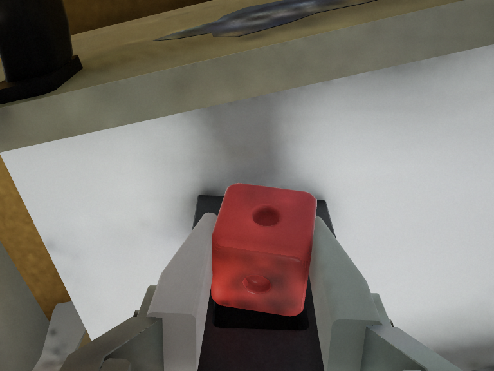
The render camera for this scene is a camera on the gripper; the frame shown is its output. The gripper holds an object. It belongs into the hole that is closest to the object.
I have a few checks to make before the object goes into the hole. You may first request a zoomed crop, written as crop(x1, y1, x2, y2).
crop(150, 150, 360, 360)
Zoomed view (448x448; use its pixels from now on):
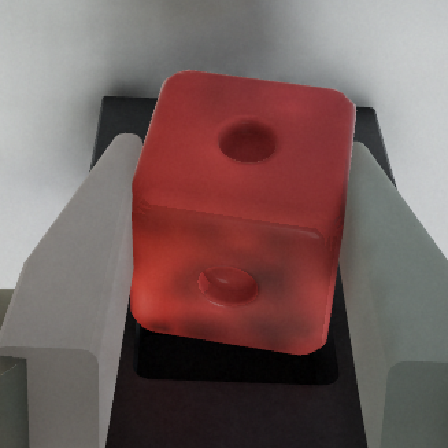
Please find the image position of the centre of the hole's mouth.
(234, 314)
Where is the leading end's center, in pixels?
(239, 273)
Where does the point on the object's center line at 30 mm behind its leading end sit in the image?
(246, 153)
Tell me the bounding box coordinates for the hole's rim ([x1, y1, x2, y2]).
[131, 252, 341, 386]
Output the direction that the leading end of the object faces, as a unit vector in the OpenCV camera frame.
[-0.02, 0.75, 0.66]
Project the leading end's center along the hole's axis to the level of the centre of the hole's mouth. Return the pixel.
(237, 298)
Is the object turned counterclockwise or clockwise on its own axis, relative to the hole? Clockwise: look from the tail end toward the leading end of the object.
clockwise
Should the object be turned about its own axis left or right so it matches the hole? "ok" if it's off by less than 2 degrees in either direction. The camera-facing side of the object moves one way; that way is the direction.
right
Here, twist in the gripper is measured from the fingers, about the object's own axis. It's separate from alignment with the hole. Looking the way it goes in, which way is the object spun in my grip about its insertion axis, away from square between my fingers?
Clockwise
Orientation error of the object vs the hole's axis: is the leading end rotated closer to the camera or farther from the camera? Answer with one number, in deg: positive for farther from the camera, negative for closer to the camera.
14
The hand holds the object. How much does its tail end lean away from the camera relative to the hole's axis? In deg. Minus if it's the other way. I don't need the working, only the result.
-14
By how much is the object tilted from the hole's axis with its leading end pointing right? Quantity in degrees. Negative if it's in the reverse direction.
1
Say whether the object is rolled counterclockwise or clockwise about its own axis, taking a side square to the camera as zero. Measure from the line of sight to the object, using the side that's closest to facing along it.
clockwise
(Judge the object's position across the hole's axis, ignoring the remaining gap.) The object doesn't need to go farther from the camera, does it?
No, it doesn't.
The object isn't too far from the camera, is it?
Yes, it is.
